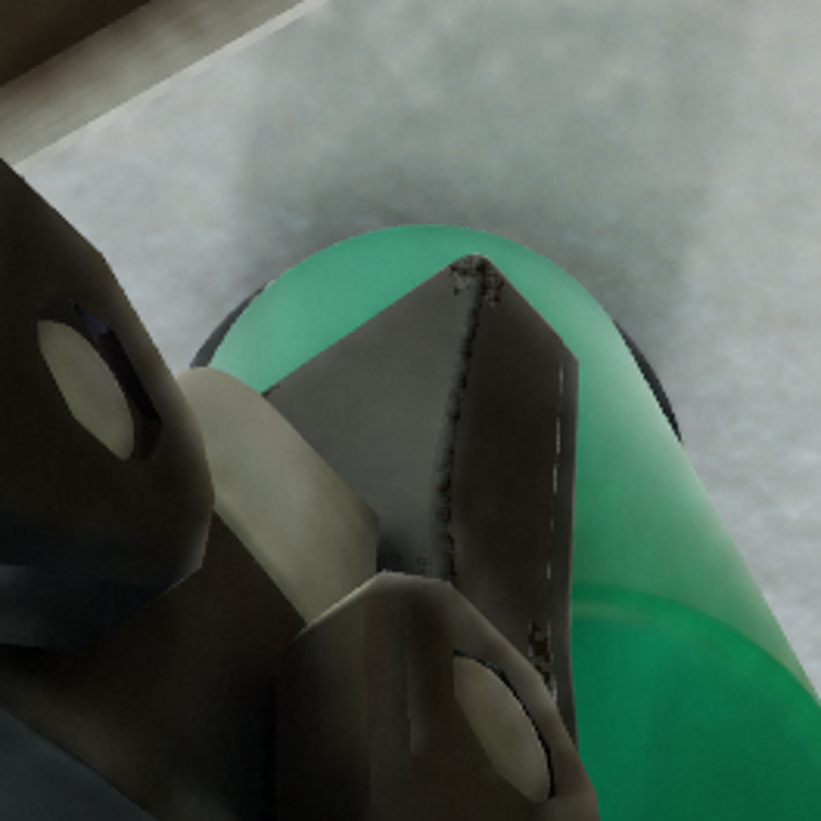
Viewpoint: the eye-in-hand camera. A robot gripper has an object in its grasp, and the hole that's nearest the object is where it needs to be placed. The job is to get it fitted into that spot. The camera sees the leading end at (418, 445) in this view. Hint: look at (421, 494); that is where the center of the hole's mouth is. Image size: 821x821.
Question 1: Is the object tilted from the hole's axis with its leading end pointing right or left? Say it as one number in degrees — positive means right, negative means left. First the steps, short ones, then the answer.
Leading end at (418, 445)
10 mm back along its center line: (433, 499)
If it were straight, that would be at (405, 514)
The difference has a component of 24.3 px right
At about 17.05 px/mm, that's 24.3 / 17.05 = 1.4 mm
Its rear end leans asin(1.4 / 10) = 8° that way, so its leading end points left
Answer: -8
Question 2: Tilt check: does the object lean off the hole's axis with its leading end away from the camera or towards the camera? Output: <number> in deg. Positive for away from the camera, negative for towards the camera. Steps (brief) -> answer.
Leading end at (418, 445)
10 mm back along its center line: (433, 499)
If it were straight, that would be at (405, 514)
The difference has a component of 18.7 px towards the camera
At about 15.74 px/mm, that's 18.7 / 15.74 = 1.2 mm
Its rear end leans asin(1.2 / 10) = 7° that way, so its leading end points away from the camera
Answer: 7
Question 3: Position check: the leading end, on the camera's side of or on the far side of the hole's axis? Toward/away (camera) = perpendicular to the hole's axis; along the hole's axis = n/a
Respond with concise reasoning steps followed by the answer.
Leading end at (418, 445), hole at (421, 494)
Gap along the axis ≈ 3.2 mm
Pushed straight in, it lands at (422, 424)
Its miss has a component of 68.4 px towards the camera
Scale that way ≈ 14.65 px/mm
Offset = 68.4 / 14.65 = 4.7 mm
Answer: camera's side
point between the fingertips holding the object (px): (547, 666)
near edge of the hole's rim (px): (467, 243)
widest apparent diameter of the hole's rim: 531 px
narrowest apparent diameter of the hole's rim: 494 px
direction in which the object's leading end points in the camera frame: [-0.10, -0.14, 0.98]
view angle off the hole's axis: 25 degrees
